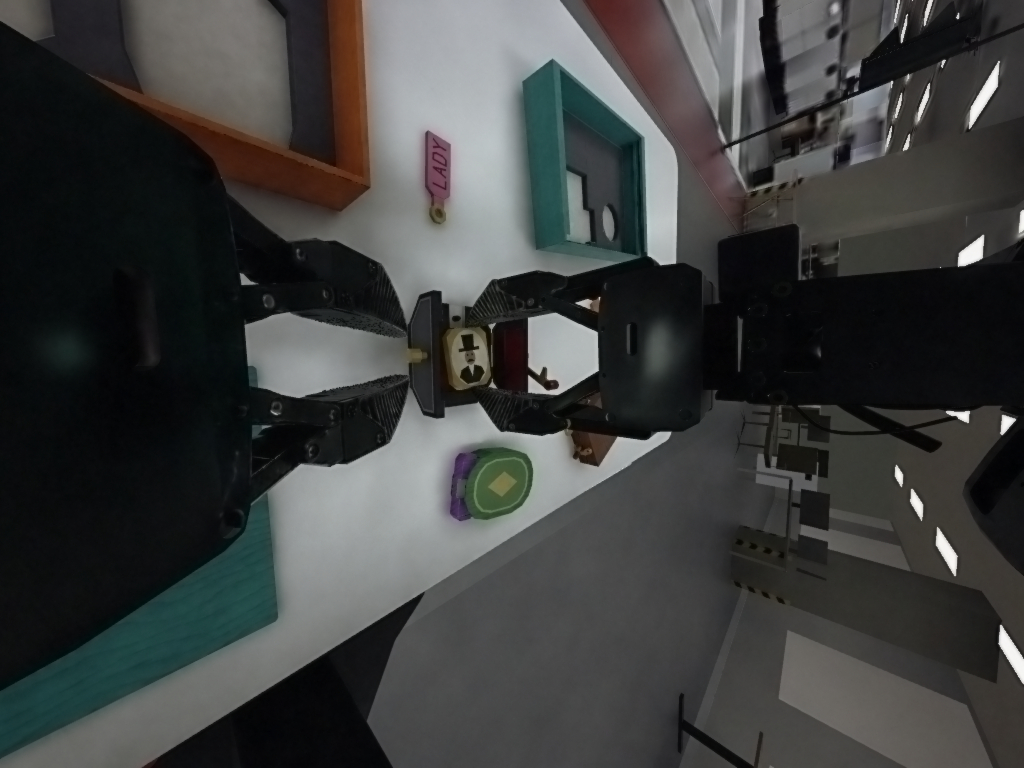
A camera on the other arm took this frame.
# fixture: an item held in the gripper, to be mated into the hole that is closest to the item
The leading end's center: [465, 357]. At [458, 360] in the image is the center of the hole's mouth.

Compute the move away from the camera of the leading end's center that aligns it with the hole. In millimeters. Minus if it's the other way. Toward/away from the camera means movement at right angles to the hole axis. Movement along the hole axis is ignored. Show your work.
Leading end at [465, 357], hole at [458, 360]
Gap along the axis ≈ 8.2 mm
Pushed straight in, it lands at [459, 357]
Its miss has a component of 0.4 px away from the camera
Scale that way ≈ 0.96 px/mm
Offset = 0.4 / 0.96 = 0.4 mm
So: -0.4
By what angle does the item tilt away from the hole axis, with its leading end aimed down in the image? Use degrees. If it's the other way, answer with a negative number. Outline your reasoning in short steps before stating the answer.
Leading end at [465, 357]
10 mm back along its center line: [472, 357]
If it were straight, that would be at [473, 357]
The difference has a component of 0.2 px up in the image
At about 1.26 px/mm, that's 0.2 / 1.26 = 0.2 mm
Its rear end leans asin(0.2 / 10) = 1° that way, so its leading end points down in the image
So: 1
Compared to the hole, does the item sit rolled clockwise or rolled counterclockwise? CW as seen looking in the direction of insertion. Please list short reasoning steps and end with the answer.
Across its leading end, its midline runs from [461, 328] to [469, 386]
Matched to the hole, that would run from [464, 328] to [466, 387]
So it's rolled about 8° counterclockwise
So: counterclockwise
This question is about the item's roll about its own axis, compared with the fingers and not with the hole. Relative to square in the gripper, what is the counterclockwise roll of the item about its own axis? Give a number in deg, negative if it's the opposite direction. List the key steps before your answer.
Across its leading end, its midline runs from [461, 328] to [469, 386]
Square in the fingers, that would run from [463, 328] to [466, 386]
So it's rolled about 6° counterclockwise
So: 6
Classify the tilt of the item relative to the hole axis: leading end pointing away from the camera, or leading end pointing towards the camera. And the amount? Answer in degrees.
4° away
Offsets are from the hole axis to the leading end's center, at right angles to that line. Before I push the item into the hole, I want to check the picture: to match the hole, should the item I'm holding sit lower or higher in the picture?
lower
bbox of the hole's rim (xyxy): [437, 329, 477, 391]
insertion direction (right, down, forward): [-0.73, -0.05, 0.68]
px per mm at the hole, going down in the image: 1.2
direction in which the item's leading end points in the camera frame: [-0.67, -0.03, 0.74]
